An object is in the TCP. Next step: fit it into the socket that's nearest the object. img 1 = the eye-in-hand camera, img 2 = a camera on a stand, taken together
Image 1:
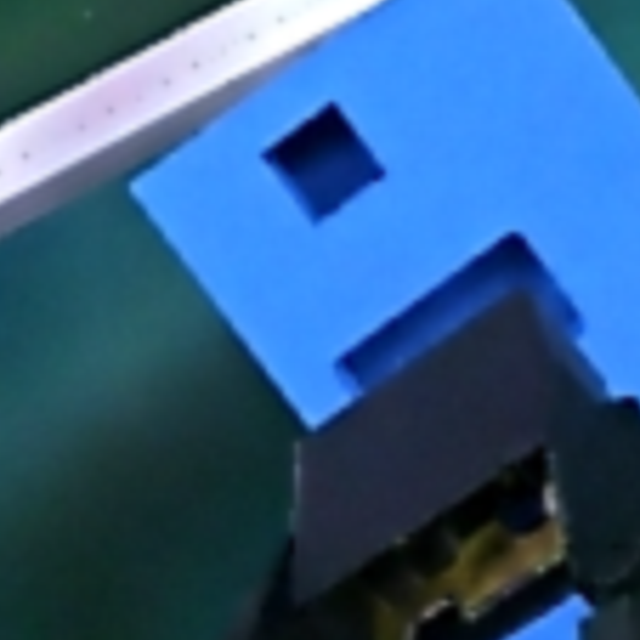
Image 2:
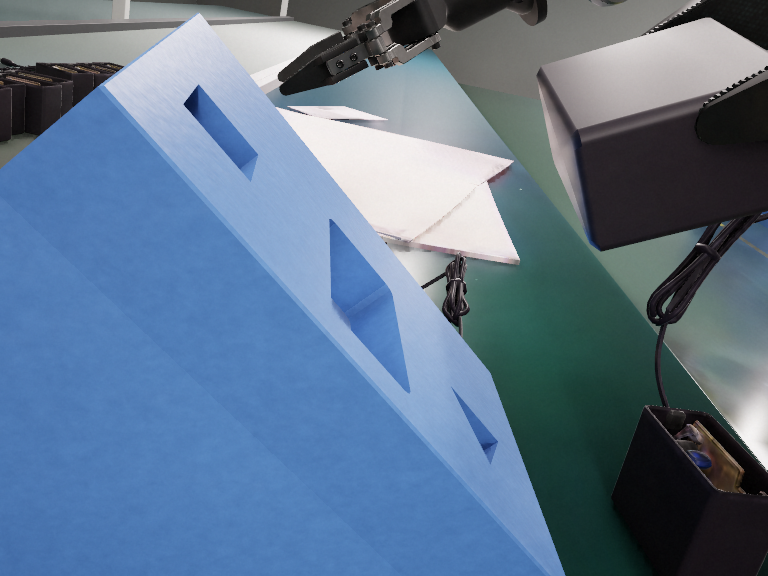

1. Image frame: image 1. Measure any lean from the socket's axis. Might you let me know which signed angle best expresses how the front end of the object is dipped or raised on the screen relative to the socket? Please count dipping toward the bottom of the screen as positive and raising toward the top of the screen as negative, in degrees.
-20°
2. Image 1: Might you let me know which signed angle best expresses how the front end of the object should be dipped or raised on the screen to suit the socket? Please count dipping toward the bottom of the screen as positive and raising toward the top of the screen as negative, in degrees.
+20°
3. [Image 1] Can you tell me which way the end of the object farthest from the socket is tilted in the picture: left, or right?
Right
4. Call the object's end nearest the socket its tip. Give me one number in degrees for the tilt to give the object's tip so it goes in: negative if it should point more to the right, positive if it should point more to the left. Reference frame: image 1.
-5°
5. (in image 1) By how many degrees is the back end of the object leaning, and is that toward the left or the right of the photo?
5°, toward the right.
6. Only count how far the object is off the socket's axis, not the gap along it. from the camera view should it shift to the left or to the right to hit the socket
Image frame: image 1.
to the right
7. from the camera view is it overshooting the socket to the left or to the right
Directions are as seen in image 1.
to the left
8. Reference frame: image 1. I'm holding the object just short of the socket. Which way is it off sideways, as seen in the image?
Left.
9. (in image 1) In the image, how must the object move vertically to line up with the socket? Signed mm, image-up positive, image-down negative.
-1.4 mm
